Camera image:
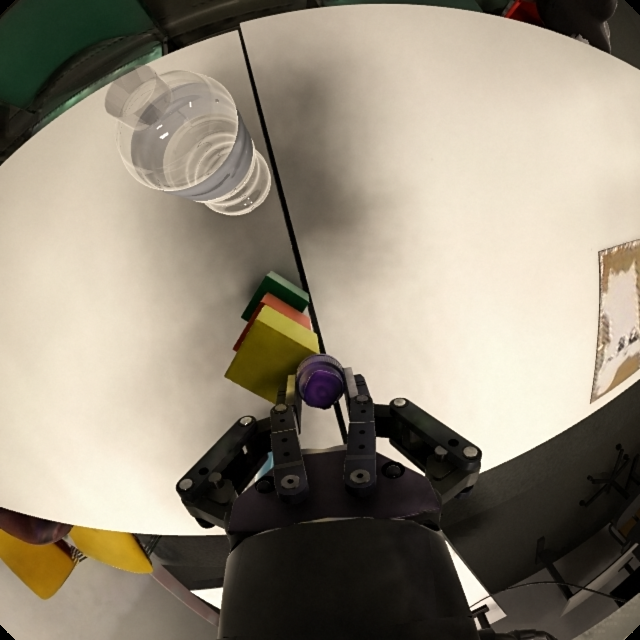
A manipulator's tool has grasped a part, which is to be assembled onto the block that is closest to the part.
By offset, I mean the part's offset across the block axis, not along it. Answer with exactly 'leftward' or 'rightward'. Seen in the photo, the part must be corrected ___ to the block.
leftward
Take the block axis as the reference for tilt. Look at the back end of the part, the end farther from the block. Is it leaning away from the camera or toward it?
Toward it
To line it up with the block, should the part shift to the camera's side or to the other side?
the camera's side
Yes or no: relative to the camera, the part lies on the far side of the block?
Yes
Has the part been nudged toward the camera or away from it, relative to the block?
Away from it
